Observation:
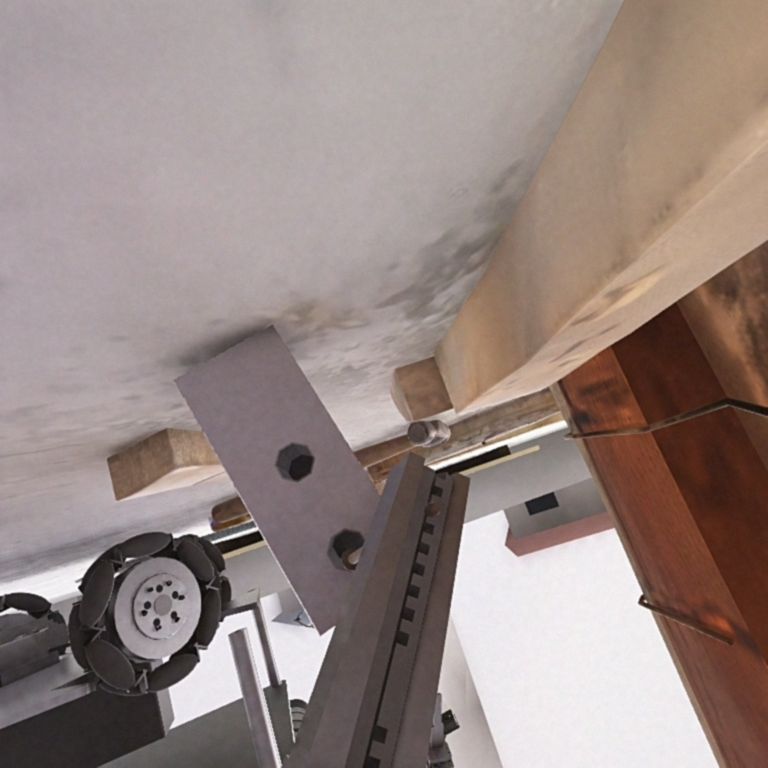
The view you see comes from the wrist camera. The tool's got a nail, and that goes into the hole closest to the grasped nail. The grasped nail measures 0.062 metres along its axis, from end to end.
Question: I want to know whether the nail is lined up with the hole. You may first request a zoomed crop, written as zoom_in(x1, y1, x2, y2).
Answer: zoom_in(300, 500, 400, 600)
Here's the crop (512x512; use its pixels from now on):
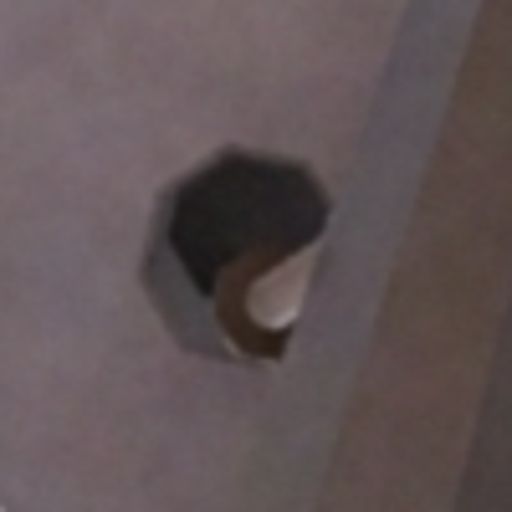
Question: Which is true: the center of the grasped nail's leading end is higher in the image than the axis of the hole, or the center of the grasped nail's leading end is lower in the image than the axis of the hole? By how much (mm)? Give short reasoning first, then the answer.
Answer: Leading end at (264, 305), hole at (245, 255)
Gap along the axis ≈ 3.4 mm
Pushed straight in, it lands at (264, 300)
Its miss has a component of 45.1 px down in the image
Scale that way ≈ 17.79 px/mm
Offset = 45.1 / 17.79 = 2.5 mm
So: 2.5 mm lower
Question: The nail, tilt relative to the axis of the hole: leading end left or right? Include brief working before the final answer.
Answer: Leading end at (264, 305)
10 mm back along its center line: (315, 273)
If it were straight, that would be at (264, 323)
The difference has a component of 50.8 px right
At about 18.42 px/mm, that's 50.8 / 18.42 = 2.8 mm
Its rear end leans asin(2.8 / 10) = 16° that way, so its leading end points left
So: Left
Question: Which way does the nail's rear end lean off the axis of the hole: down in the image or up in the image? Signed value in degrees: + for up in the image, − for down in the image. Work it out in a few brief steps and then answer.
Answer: Leading end at (264, 305)
10 mm back along its center line: (315, 273)
If it were straight, that would be at (264, 323)
The difference has a component of 48.3 px up in the image
At about 19.49 px/mm, that's 48.3 / 19.49 = 2.5 mm
Its rear end leans asin(2.5 / 10) = 14° that way, so its leading end points down in the image
So: 14
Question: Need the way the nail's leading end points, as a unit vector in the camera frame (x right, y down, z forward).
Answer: [-0.33, 0.47, 0.82]
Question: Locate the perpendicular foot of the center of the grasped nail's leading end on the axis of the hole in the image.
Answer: (244, 259)
